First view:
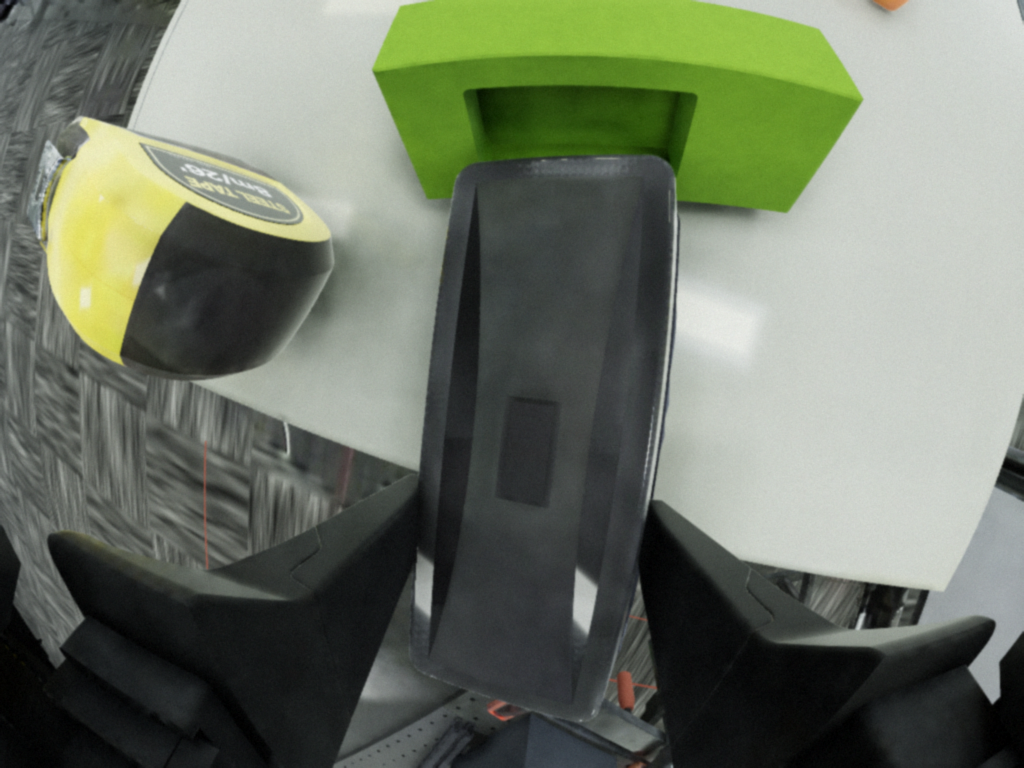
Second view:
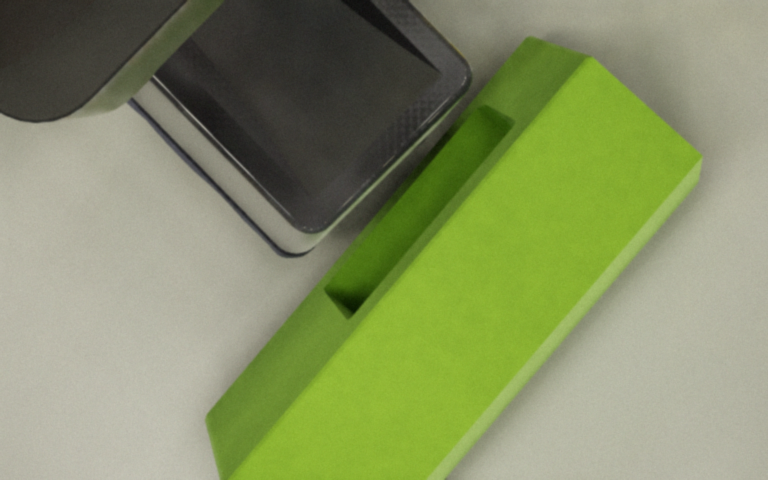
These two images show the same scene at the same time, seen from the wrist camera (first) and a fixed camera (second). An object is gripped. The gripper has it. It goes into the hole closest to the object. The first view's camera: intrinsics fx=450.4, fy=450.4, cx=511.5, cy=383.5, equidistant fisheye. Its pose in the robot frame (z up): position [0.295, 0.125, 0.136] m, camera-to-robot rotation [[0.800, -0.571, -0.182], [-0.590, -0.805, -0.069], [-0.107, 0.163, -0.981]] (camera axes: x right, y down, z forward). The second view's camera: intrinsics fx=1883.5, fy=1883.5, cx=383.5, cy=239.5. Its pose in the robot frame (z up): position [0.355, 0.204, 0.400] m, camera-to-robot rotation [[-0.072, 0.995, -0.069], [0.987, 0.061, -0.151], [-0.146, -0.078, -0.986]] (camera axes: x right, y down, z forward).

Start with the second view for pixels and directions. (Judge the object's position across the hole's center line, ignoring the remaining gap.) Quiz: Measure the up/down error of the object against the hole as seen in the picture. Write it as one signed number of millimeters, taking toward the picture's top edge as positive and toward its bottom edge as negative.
+1.2 mm
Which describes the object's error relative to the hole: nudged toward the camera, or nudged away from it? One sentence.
It's nudged away from the camera.
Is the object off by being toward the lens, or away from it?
Away from the lens, 9.0 mm.
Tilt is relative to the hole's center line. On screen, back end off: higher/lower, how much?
Higher, 5°
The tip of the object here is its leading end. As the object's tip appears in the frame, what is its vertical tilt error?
Tip tilted down
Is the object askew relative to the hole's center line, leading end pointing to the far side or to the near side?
near side
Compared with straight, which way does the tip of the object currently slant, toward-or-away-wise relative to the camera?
Toward the camera
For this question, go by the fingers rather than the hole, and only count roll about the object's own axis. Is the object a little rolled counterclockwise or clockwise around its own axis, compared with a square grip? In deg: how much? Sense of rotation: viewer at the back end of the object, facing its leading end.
19° counterclockwise
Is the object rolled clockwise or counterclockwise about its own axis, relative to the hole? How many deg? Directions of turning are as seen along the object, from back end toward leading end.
14° counterclockwise
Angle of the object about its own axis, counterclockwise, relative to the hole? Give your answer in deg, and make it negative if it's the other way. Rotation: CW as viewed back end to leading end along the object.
14
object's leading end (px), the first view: [576, 182]
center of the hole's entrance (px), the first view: [581, 137]
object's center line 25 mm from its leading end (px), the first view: [567, 282]
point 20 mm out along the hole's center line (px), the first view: [584, 203]
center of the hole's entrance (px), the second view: [416, 208]
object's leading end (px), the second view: [386, 175]
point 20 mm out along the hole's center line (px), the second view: [339, 144]
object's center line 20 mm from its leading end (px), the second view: [315, 104]
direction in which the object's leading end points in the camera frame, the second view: [0.70, 0.71, 0.00]
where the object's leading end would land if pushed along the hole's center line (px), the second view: [411, 197]
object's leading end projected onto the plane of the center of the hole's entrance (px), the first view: [576, 162]
